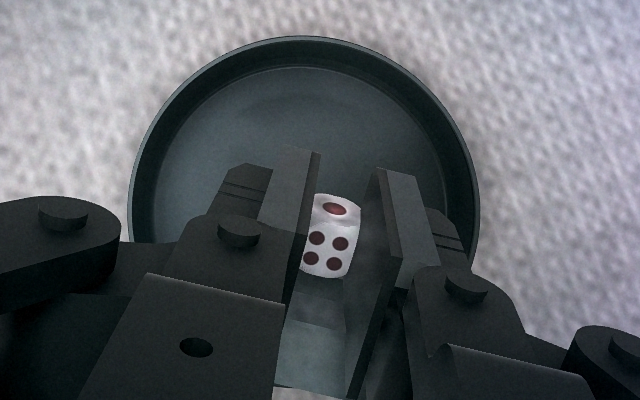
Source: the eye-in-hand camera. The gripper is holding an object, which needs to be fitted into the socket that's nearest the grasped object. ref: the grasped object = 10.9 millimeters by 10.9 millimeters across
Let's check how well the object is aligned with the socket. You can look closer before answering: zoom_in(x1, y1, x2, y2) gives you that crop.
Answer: zoom_in(230, 180, 410, 360)
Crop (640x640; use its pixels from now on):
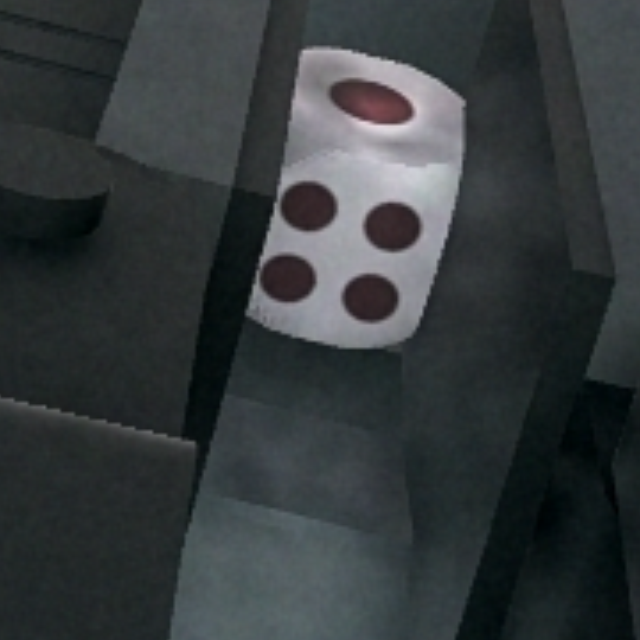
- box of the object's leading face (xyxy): [202, 207, 422, 371]
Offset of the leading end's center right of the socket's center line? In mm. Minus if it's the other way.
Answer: -0.7
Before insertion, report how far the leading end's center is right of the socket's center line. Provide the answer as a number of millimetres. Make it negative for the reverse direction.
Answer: -0.7
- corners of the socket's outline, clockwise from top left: (183, 297), (420, 358), (440, 448), (179, 382)
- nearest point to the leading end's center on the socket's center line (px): (324, 309)
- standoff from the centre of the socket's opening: 3.2 mm
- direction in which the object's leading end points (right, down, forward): [-0.24, 0.86, 0.45]
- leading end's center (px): (317, 287)
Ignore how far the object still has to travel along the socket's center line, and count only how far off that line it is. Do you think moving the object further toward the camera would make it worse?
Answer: No
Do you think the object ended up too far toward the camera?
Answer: No
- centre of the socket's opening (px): (306, 369)
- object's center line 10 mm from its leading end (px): (366, 118)
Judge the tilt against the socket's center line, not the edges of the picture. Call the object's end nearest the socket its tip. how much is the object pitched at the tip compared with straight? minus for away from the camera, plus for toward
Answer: -15°
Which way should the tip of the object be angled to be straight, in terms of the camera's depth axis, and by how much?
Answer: Toward the camera, 15°
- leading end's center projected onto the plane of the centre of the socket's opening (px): (299, 345)
